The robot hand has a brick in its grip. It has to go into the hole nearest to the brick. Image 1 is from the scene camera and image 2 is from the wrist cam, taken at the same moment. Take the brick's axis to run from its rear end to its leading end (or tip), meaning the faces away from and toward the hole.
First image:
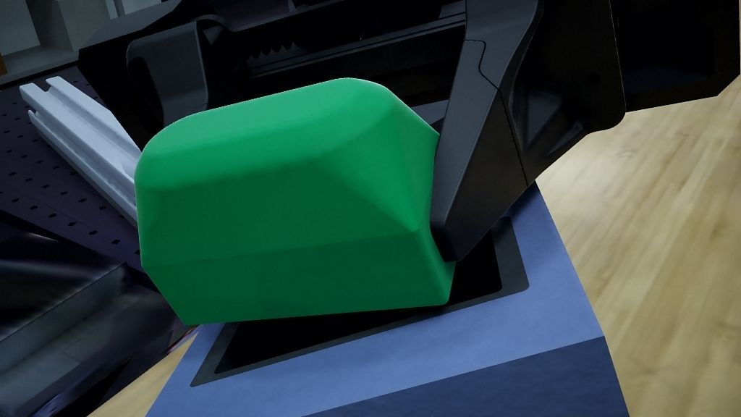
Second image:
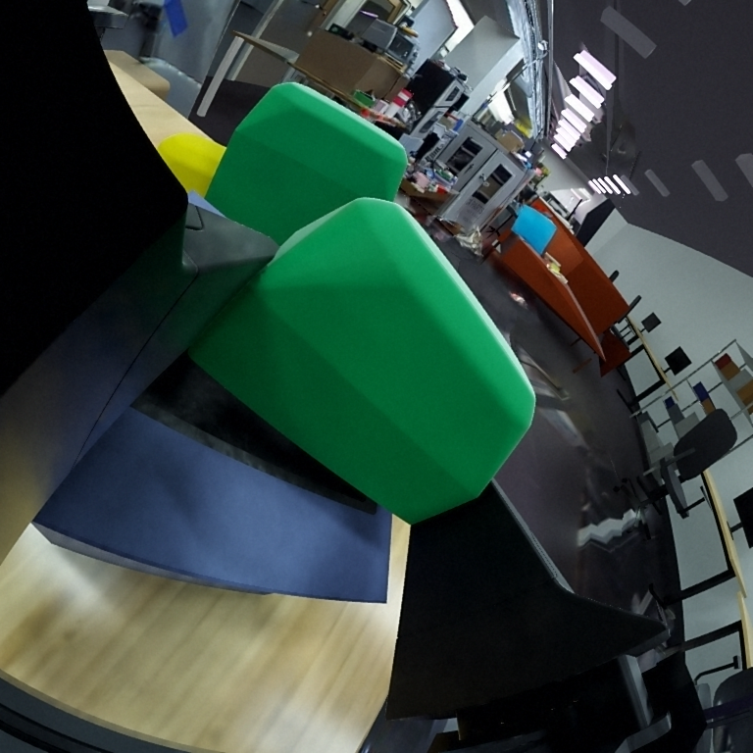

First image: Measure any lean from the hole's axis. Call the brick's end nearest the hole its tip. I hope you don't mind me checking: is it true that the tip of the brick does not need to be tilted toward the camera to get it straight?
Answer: No

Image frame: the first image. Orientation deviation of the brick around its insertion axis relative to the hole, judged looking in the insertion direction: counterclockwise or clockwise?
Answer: clockwise

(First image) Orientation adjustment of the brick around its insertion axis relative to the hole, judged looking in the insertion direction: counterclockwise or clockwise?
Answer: counterclockwise

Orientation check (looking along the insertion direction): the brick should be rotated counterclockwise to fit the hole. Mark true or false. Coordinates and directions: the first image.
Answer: True

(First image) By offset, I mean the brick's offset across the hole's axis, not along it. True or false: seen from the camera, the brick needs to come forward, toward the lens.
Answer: True

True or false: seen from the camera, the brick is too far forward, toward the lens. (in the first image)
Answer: False

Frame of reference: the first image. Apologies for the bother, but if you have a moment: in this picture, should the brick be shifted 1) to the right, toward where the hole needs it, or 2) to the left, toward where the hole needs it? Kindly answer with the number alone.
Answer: 1

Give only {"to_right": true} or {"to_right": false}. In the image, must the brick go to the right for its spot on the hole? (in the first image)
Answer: {"to_right": true}
